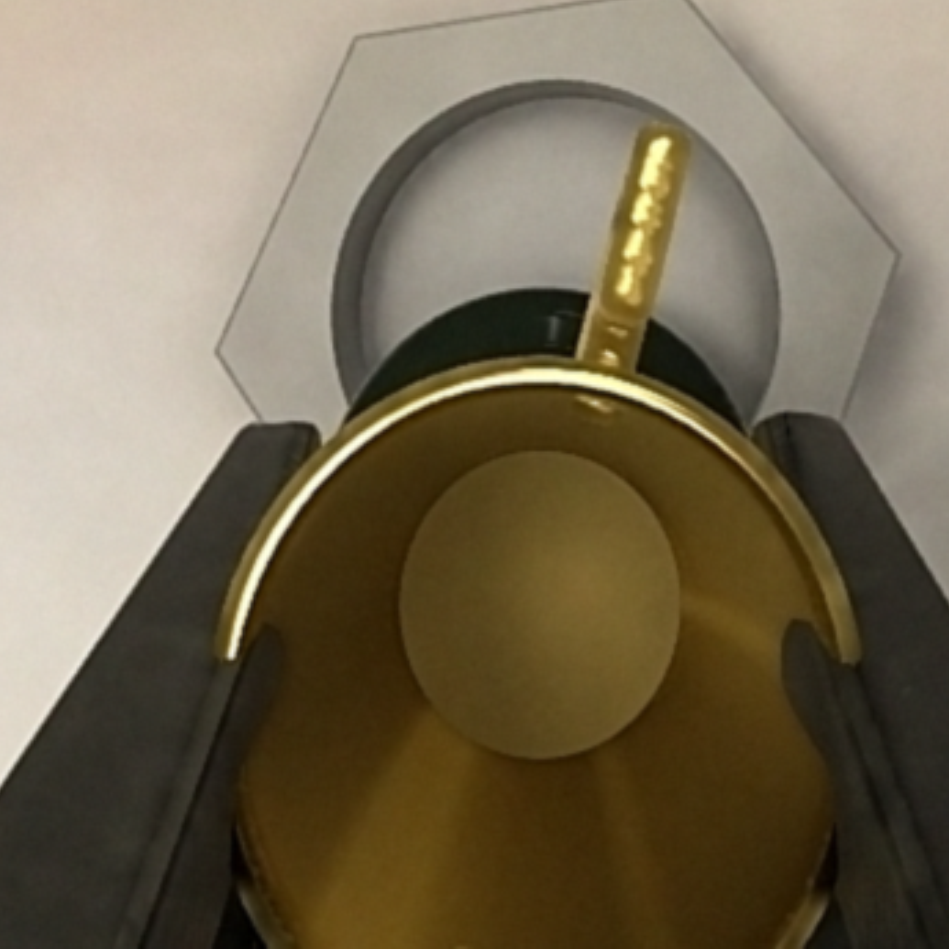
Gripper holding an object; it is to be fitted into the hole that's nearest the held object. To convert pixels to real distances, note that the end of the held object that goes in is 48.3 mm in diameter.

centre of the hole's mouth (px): (551, 304)
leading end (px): (542, 518)
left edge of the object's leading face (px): (318, 518)
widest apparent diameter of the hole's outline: 469 px
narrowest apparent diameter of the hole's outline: 448 px
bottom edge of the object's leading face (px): (541, 771)
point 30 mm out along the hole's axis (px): (515, 297)
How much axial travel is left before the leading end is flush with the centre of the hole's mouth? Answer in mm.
Unclear when looking along the axis: about 3 to 22 mm. A look from the side would help.
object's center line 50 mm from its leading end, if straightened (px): (460, 593)
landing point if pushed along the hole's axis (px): (551, 510)
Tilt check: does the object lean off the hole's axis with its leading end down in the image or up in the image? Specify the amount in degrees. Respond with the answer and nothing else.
down, 1 degree
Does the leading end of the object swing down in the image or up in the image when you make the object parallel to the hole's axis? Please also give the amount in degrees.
up, 1 degree
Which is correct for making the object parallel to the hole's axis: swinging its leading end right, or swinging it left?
right
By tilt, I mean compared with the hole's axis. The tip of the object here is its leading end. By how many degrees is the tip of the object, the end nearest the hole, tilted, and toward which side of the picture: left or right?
7° to the left
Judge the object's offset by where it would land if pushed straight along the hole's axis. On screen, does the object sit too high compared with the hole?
No
